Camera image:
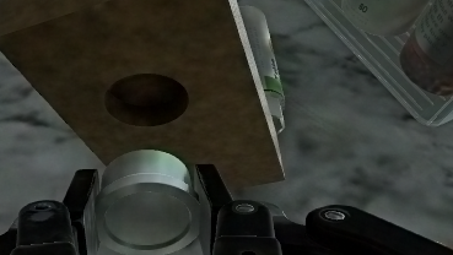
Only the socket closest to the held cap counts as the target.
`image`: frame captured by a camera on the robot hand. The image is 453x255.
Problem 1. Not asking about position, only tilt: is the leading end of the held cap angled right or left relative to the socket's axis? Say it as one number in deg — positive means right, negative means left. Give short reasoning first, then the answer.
Leading end at (145, 182)
10 mm back along its center line: (146, 205)
If it were straight, that would be at (146, 210)
The difference has a component of 0.7 px right
At about 3.22 px/mm, that's 0.7 / 3.22 = 0.2 mm
Its tail end leans asin(0.2 / 10) = 1° that way, so its leading end points left
Answer: -1
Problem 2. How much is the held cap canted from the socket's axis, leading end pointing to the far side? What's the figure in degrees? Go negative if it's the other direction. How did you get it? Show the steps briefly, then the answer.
If it were straight, the held cap would be seen about 61° from end-on
It's seen about 45° from end-on
Its tail end leans 61 - 45 = 16° to the near side, so its leading end points to the far side
Answer: 16
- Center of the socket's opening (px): (146, 102)
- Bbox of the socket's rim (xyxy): [104, 73, 188, 126]
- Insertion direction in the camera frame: [-0.01, -0.83, 0.56]
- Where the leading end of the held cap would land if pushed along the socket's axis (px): (145, 102)
